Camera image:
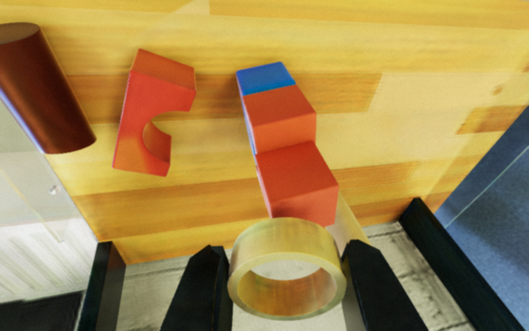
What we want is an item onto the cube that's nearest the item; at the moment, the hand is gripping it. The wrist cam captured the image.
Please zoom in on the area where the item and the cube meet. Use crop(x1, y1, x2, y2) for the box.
crop(110, 61, 380, 331)
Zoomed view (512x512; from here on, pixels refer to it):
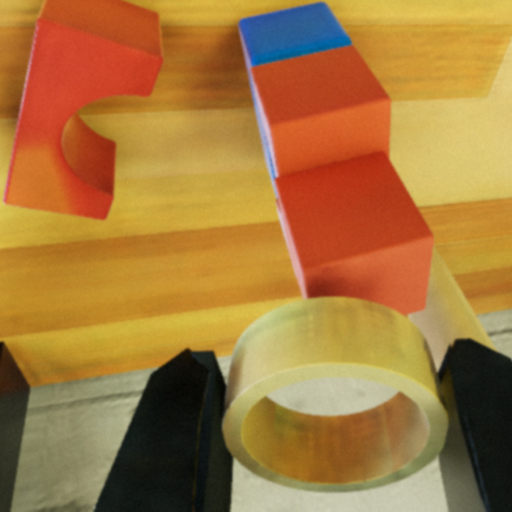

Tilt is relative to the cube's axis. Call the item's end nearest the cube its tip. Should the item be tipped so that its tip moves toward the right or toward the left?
Its tip should move toward the left.

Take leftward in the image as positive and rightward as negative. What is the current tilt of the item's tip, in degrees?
-11°

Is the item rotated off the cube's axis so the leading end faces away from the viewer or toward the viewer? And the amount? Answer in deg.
Away, 14°

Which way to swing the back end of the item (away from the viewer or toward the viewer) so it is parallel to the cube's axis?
Away

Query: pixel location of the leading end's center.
(330, 367)

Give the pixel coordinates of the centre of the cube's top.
(371, 293)

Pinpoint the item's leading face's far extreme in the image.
(350, 423)

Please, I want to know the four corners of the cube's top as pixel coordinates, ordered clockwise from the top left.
(302, 272), (436, 236), (426, 311), (315, 342)

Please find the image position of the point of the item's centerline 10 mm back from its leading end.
(333, 412)

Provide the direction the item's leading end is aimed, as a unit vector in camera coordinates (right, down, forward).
[0.02, -0.55, 0.84]

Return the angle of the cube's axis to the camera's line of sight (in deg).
58°

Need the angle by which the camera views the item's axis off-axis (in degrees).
53°

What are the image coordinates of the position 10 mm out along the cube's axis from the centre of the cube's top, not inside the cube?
(387, 331)

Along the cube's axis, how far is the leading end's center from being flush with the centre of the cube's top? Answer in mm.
14 mm

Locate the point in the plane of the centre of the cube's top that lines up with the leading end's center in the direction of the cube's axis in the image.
(312, 309)

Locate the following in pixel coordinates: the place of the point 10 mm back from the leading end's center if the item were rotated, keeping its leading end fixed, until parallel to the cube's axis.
(345, 415)
